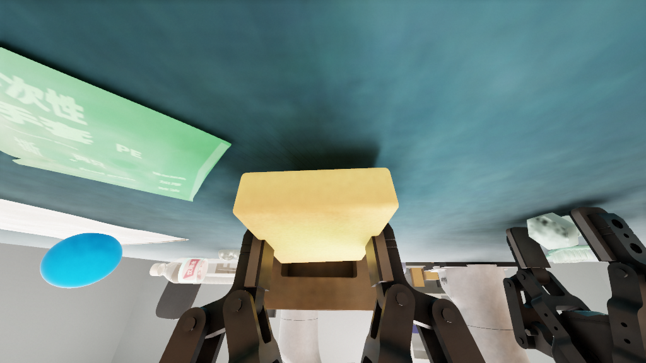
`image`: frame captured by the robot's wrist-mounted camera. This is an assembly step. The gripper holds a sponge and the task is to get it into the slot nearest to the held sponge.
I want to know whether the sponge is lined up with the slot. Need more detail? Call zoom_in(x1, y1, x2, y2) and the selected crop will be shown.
zoom_in(250, 160, 410, 320)
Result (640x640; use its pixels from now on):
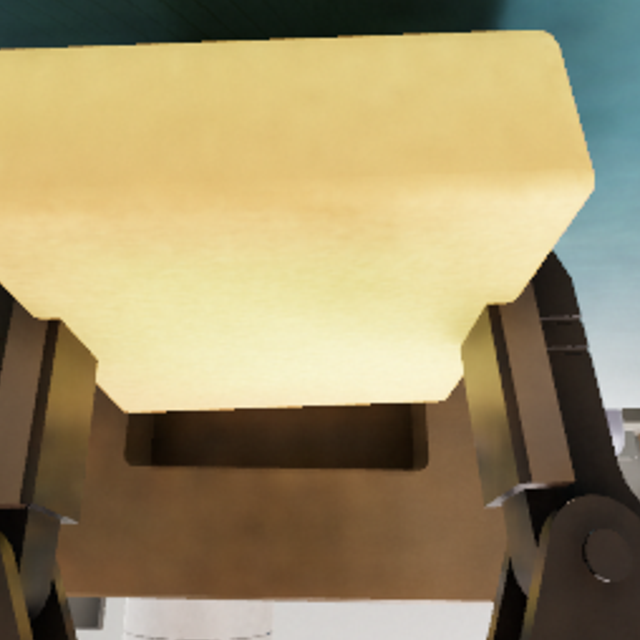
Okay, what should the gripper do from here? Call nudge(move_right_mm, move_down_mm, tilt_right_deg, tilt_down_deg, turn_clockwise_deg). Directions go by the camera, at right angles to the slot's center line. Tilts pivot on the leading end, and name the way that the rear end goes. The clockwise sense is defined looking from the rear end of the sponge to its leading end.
nudge(-2.9, 7.9, 0, 5, 3)
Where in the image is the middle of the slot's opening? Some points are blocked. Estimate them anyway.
[276, 411]
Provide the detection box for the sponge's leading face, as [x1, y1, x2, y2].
[121, 304, 448, 413]
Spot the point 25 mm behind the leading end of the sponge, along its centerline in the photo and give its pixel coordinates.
[277, 322]
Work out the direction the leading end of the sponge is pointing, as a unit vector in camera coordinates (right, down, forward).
[0.03, 0.55, 0.83]
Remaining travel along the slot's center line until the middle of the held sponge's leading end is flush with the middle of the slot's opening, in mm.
Can't tell exactly from nearly end-on: about 13 to 34 mm. A look from the side would settle it.
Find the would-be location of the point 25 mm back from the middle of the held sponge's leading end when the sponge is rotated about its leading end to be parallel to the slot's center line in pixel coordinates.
[278, 335]
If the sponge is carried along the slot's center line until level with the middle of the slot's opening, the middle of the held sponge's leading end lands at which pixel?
[288, 376]
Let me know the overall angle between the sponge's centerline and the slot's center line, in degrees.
5.4
